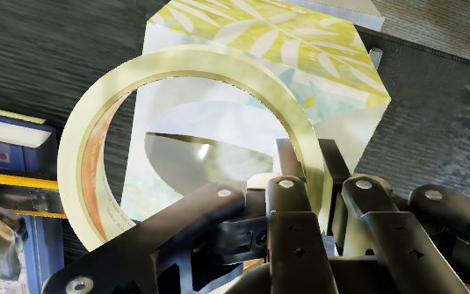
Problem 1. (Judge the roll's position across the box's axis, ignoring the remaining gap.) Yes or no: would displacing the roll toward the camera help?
No
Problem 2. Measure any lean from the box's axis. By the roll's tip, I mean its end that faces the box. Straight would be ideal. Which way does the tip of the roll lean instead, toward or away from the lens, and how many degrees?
Away from the lens, 15°
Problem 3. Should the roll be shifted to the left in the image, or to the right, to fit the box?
It should be shifted to the right.
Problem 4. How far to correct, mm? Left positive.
-17.3 mm
